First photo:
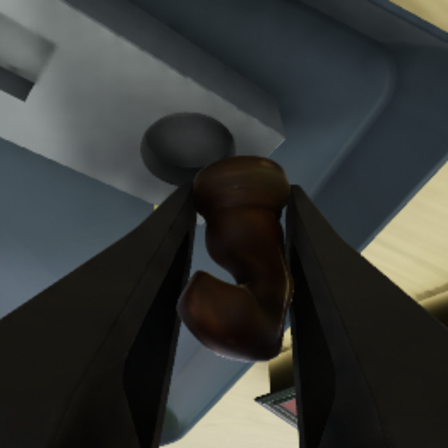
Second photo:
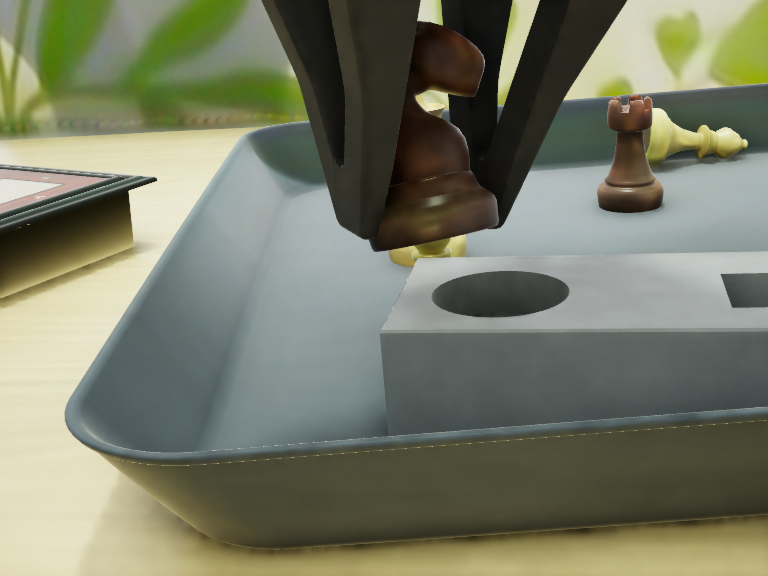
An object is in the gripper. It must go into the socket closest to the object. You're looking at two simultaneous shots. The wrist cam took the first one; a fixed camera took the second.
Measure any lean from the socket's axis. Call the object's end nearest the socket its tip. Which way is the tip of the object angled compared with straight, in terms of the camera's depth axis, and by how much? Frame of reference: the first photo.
Toward the camera, 16°
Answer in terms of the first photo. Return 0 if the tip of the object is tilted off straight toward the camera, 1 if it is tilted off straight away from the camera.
0
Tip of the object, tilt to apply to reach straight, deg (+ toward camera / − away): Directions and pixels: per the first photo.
-16°
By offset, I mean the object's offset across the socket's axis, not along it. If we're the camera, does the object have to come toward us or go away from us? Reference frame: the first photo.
away from us
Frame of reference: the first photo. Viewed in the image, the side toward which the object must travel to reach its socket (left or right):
Left
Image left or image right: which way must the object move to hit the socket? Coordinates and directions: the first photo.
Image left
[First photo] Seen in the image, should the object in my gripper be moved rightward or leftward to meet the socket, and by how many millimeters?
Leftward, 15.9 mm
